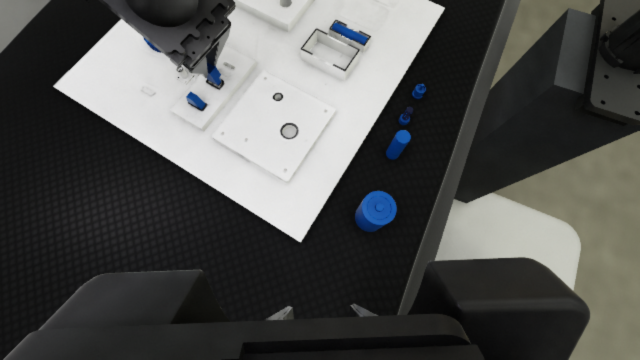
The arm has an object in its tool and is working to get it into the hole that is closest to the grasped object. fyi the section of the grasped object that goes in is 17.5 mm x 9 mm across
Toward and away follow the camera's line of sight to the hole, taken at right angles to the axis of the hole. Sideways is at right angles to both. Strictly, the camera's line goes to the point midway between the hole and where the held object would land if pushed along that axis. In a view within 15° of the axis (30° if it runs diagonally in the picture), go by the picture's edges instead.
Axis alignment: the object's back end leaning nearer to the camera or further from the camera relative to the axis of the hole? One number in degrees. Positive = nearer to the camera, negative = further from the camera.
-4

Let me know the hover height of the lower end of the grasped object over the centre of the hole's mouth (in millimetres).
4.2 mm

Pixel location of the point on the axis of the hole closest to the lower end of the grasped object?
(214, 79)

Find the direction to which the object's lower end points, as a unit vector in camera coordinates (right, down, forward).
[0.10, 0.32, 0.94]

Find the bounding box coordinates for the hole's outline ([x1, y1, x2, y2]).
[207, 77, 222, 87]

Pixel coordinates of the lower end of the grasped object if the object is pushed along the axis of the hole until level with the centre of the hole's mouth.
(216, 82)

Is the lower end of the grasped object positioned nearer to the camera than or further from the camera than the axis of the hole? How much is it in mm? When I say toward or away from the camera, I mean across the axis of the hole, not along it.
nearer, 1.7 mm

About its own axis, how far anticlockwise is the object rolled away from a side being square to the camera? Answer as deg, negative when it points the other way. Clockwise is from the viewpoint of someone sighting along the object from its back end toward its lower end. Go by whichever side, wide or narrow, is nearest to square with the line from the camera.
23

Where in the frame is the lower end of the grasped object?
(215, 80)

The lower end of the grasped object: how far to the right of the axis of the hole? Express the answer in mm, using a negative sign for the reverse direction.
0.9
